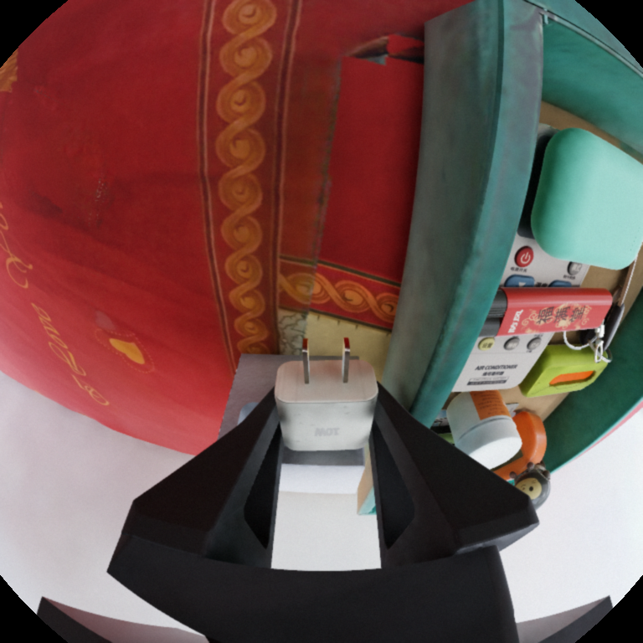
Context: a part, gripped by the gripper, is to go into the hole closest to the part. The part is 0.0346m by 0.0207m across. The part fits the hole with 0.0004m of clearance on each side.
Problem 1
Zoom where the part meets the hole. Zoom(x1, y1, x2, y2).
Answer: zoom(140, 250, 470, 580)
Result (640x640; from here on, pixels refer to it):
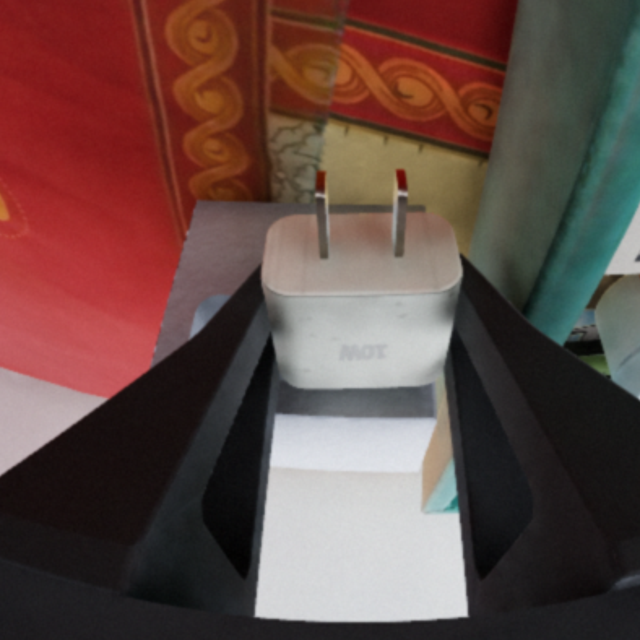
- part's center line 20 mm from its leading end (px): (361, 289)
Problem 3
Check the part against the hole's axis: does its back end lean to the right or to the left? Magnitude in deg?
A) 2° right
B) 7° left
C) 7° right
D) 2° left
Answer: A
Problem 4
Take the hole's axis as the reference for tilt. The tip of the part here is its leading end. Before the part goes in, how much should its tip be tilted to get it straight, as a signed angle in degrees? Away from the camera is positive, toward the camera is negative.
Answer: +9°
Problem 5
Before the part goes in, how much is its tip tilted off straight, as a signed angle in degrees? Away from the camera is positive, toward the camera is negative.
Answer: -9°
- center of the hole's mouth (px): (263, 336)
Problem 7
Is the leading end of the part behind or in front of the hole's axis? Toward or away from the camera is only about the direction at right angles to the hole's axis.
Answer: in front
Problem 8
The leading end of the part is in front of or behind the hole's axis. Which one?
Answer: in front
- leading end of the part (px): (361, 349)
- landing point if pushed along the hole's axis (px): (361, 360)
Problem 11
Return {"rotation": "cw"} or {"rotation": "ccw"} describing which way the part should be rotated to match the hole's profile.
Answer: {"rotation": "cw"}
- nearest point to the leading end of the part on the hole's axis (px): (260, 325)
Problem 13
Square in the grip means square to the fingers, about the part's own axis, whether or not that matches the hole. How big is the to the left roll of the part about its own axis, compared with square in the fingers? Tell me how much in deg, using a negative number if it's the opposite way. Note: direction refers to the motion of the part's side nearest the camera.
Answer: -1
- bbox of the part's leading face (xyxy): [279, 311, 443, 391]
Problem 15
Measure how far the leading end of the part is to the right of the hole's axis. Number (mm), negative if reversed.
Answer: +20.7
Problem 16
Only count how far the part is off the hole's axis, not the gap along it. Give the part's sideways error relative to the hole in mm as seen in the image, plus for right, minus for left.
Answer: +20.7 mm
